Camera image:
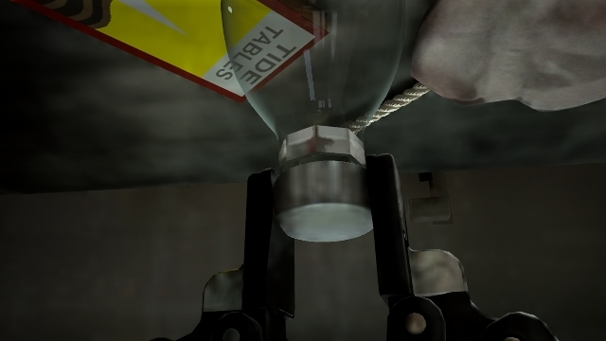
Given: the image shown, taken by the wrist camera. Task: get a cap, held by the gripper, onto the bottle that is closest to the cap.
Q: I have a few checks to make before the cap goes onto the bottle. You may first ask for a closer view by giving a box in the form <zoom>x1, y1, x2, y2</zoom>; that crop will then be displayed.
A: <zoom>220, 90, 390, 260</zoom>
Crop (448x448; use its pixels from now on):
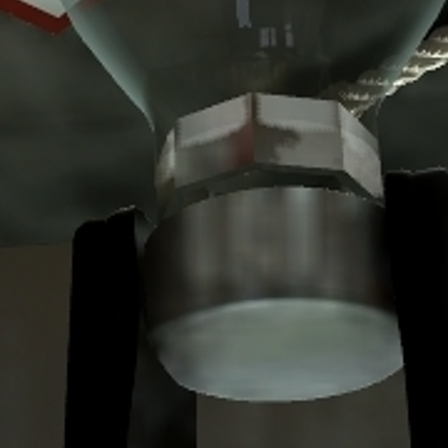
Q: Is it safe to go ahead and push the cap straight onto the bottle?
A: No. Shift the cap 2.8 mm closer to the camera. Then guide it straight on.
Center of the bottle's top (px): (269, 218)
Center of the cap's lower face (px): (277, 254)
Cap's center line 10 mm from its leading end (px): (281, 338)
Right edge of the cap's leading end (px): (413, 248)
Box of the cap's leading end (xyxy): [142, 185, 412, 311]
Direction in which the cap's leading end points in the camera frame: [-0.02, -0.87, 0.49]
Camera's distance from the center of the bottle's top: 13.8 cm
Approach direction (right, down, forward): [-0.02, -0.89, 0.46]
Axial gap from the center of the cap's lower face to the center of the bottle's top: 3.0 mm
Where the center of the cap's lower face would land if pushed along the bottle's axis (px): (276, 229)
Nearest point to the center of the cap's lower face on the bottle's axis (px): (270, 243)
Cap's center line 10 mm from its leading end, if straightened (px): (281, 339)
